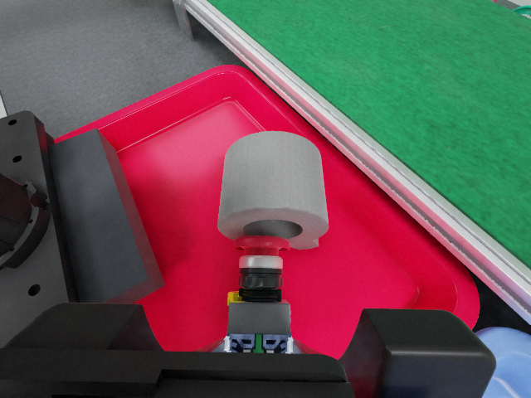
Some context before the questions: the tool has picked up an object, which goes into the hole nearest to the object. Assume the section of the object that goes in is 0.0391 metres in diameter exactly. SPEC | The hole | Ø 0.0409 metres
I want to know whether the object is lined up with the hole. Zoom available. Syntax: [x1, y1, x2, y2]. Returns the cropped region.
[150, 170, 330, 350]
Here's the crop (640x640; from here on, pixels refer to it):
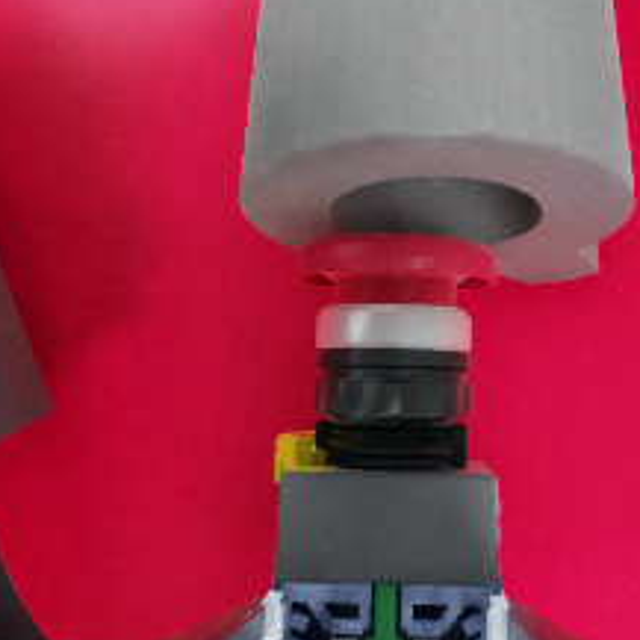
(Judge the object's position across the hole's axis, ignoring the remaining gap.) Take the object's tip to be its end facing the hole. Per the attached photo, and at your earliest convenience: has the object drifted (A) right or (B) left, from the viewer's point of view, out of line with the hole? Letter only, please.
B
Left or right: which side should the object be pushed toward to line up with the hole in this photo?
right
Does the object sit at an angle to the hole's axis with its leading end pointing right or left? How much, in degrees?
0°
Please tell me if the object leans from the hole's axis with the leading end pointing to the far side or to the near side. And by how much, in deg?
near side, 9°
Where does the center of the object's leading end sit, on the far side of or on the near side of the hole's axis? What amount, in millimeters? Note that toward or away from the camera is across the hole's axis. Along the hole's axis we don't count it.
far side, 4.6 mm
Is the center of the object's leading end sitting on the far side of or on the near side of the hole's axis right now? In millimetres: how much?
far side, 4.6 mm
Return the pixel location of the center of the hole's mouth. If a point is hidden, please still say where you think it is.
(435, 216)
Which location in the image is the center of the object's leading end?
(396, 241)
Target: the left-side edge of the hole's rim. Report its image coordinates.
(329, 215)
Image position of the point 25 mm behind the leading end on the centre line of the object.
(392, 374)
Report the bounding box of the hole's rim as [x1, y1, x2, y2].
[329, 176, 542, 249]
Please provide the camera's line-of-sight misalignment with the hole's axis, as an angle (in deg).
70°
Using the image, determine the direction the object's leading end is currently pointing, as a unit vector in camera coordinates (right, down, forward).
[0.02, -0.95, 0.31]
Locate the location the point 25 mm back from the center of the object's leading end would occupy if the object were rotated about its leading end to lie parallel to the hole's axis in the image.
(393, 372)
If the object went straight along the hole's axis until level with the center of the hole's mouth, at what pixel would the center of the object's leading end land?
(396, 224)
